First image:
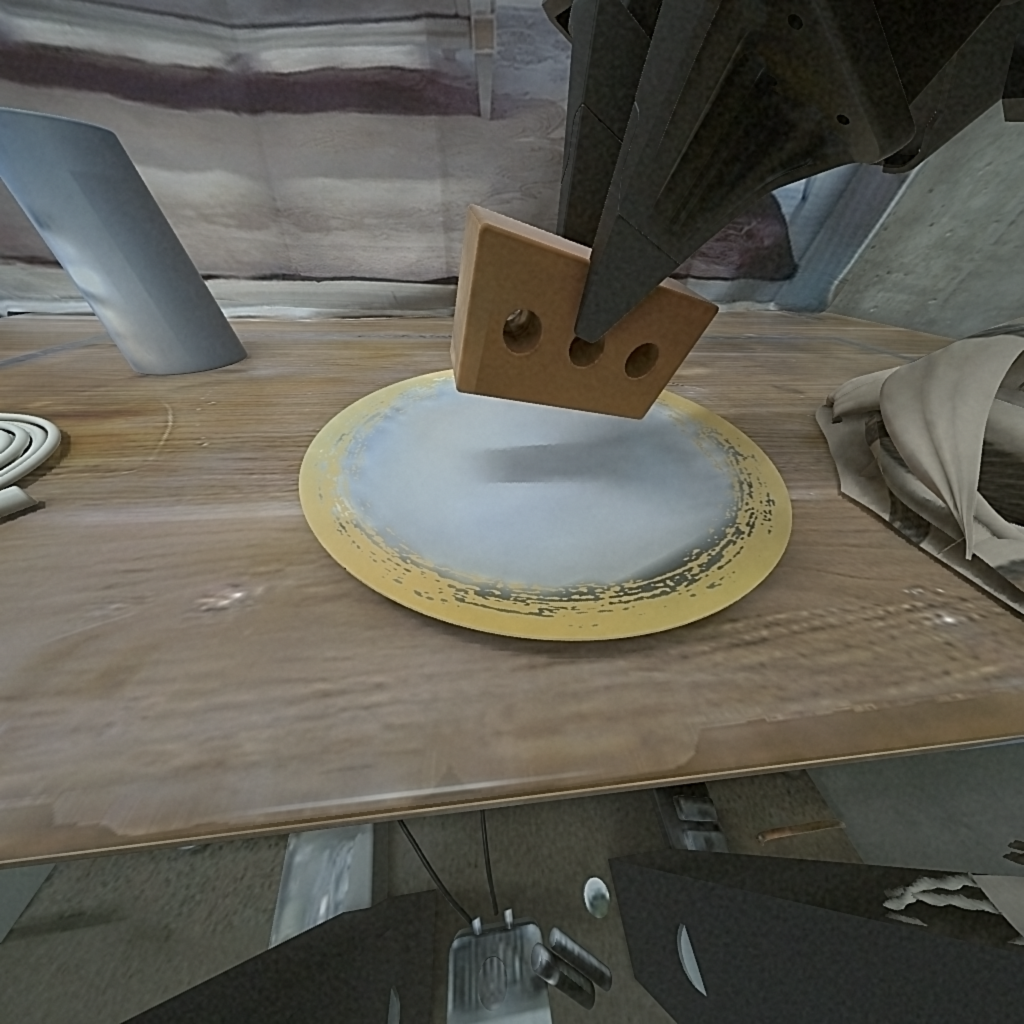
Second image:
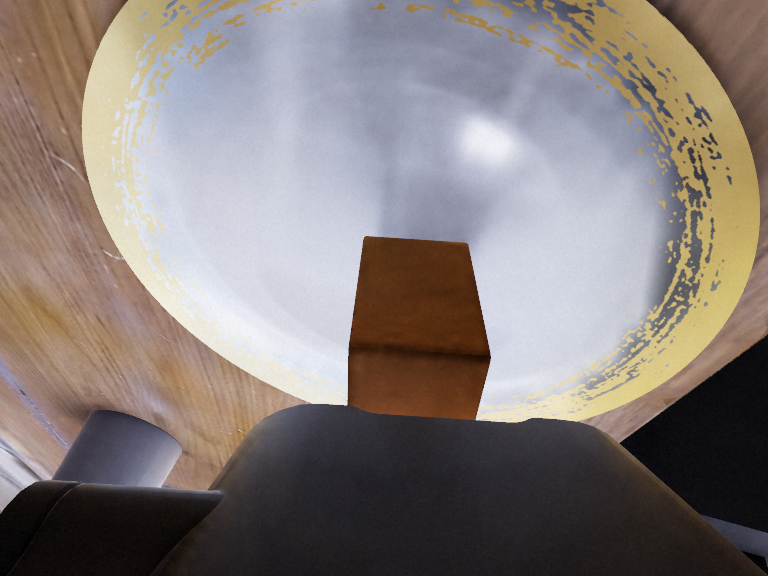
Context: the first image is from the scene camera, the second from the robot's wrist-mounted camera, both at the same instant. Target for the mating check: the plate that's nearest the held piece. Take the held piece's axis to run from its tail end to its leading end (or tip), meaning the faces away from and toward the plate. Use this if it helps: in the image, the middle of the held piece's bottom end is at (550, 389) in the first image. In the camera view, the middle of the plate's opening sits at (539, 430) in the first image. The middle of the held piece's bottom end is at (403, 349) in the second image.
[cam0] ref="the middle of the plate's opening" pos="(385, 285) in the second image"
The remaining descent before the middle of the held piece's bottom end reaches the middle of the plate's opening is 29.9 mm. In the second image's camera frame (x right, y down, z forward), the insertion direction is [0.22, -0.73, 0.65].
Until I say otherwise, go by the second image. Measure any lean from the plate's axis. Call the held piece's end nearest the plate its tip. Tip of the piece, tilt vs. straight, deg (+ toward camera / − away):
-14°

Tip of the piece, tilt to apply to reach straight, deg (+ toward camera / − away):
14°

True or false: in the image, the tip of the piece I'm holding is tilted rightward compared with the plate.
False

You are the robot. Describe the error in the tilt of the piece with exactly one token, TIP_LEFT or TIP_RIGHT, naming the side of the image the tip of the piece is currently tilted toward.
TIP_LEFT

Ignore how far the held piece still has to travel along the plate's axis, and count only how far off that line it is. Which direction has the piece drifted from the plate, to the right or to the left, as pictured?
It has drifted to the right.

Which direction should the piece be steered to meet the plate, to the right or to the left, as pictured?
It should be steered to the left.
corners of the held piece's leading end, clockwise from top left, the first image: (449, 354), (616, 387), (642, 420), (455, 392)
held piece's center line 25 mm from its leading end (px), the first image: (570, 338)
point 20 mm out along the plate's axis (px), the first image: (542, 398)
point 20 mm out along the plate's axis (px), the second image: (375, 321)
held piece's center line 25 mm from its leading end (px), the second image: (403, 400)
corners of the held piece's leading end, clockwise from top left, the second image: (363, 233), (468, 240), (433, 434), (356, 429)
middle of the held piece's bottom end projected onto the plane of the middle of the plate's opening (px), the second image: (417, 292)
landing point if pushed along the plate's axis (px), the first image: (544, 441)
